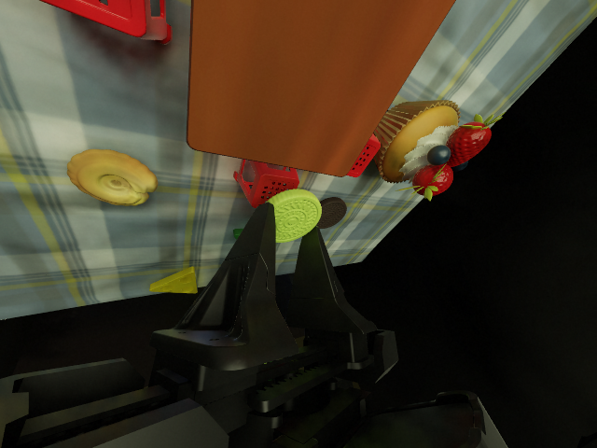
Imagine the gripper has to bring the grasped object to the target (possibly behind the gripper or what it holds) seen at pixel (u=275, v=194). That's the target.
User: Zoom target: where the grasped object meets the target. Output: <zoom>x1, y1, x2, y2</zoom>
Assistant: <zoom>200, 140, 330, 270</zoom>
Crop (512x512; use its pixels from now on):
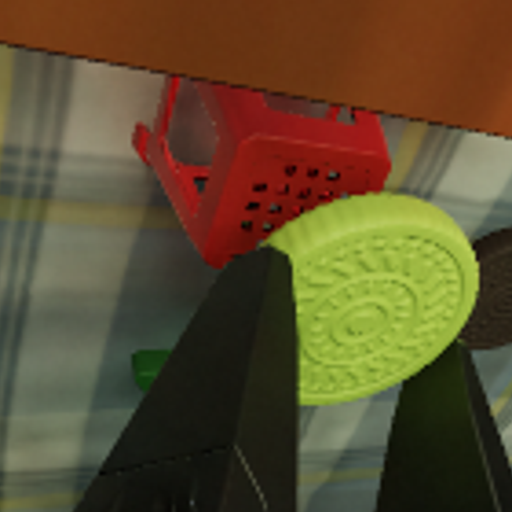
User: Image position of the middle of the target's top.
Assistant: (297, 213)
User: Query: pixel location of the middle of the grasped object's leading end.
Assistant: (347, 293)
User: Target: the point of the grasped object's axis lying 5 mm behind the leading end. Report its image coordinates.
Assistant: (357, 314)
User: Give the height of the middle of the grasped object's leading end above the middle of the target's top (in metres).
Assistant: 0.0118 m
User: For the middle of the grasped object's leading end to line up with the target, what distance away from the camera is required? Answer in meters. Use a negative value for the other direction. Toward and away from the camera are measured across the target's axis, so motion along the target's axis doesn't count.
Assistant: -0.0107
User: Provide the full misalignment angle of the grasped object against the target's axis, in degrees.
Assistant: 1 deg
